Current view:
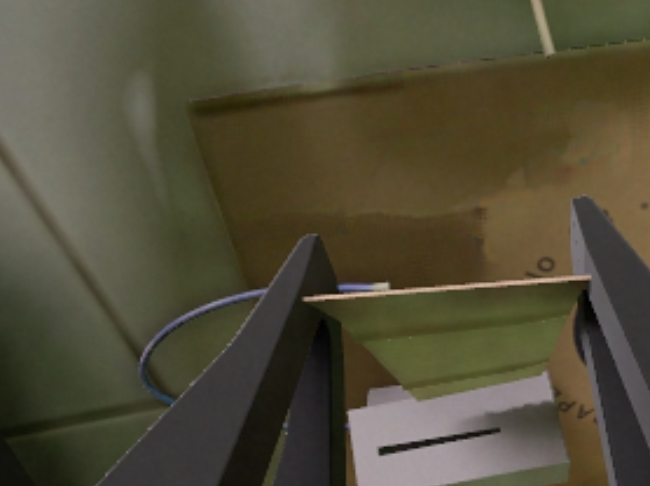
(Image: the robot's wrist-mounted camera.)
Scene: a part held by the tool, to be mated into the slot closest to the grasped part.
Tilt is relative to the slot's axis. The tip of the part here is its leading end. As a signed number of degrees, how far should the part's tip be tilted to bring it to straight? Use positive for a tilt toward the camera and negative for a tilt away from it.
+15°
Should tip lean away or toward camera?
toward
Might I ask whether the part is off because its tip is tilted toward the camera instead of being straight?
No
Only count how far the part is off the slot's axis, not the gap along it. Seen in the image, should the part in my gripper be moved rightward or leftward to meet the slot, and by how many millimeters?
Leftward, 19.9 mm
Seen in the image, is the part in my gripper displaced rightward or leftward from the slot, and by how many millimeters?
Rightward, 19.9 mm
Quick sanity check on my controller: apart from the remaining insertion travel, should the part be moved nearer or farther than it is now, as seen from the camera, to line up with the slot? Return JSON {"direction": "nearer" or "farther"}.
{"direction": "nearer"}
